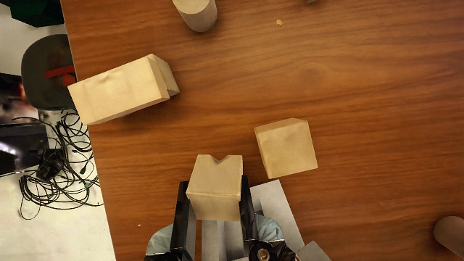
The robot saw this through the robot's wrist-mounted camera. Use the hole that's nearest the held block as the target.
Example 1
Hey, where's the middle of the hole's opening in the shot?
(241, 228)

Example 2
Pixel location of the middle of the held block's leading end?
(221, 199)

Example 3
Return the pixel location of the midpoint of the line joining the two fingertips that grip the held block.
(215, 186)

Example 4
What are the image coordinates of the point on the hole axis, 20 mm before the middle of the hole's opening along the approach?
(233, 215)

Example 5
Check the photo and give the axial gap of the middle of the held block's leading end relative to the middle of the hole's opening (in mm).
21 mm

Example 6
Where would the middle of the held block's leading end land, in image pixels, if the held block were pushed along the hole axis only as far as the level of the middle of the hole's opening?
(230, 213)

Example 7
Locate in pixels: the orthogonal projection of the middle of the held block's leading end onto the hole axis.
(232, 214)

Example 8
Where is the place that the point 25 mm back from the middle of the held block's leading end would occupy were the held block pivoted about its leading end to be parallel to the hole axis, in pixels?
(207, 178)

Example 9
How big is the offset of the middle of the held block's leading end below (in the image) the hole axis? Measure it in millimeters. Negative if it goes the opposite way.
-11

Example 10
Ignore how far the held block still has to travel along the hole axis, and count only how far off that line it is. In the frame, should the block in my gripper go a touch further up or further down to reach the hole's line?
down

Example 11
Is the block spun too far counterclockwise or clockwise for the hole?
Clockwise

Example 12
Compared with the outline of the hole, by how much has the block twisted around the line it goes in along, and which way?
Clockwise, 11.6°.

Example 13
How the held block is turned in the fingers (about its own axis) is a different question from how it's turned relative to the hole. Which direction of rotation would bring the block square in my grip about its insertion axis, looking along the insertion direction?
Counterclockwise

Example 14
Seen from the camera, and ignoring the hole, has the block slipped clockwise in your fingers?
Yes
